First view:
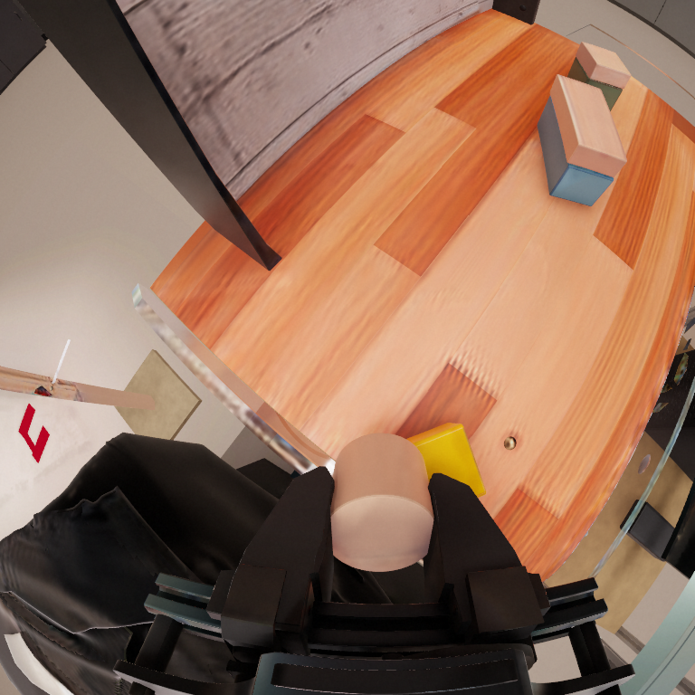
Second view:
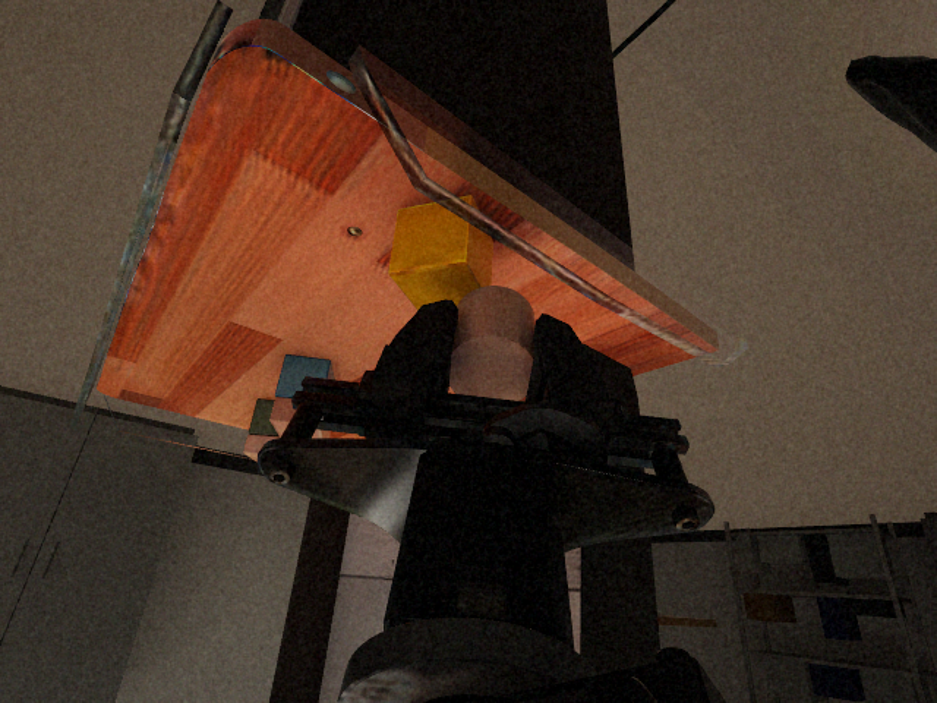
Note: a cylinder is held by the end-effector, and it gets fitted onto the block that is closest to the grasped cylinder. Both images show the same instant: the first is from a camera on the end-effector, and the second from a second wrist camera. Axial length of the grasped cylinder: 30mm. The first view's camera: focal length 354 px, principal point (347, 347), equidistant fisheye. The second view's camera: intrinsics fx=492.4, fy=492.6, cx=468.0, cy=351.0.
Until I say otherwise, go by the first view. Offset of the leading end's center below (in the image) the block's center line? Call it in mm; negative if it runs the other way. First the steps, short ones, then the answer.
Leading end at (379, 471), block at (437, 475)
Gap along the axis ≈ 8.8 mm
Pushed straight on, it lands at (380, 467)
Its miss has a component of 9.9 px up in the image
Scale that way ≈ 2.83 px/mm
Offset = 9.9 / 2.83 = 3.5 mm
Answer: -3.5
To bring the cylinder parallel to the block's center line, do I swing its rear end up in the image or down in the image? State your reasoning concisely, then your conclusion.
Leading end at (379, 471)
30 mm back along its center line: (380, 538)
If it were straight, that would be at (378, 489)
The difference has a component of 52.2 px down in the image
At about 3.84 px/mm, that's 52.2 / 3.84 = 13.6 mm
Its rear end leans asin(13.6 / 30) = 27° that way, so its leading end points up in the image
Answer: Up
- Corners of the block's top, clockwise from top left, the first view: (384, 454), (462, 423), (488, 494), (410, 525)
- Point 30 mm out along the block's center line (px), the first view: (453, 493)
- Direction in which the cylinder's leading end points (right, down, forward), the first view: [0.07, -0.27, 0.96]
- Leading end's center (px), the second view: (494, 320)
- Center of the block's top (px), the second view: (440, 290)
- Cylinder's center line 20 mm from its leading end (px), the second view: (491, 354)
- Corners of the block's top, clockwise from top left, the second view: (386, 274), (466, 262), (491, 305), (419, 314)
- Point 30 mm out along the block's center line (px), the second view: (432, 366)
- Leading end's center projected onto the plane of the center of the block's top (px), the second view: (495, 299)
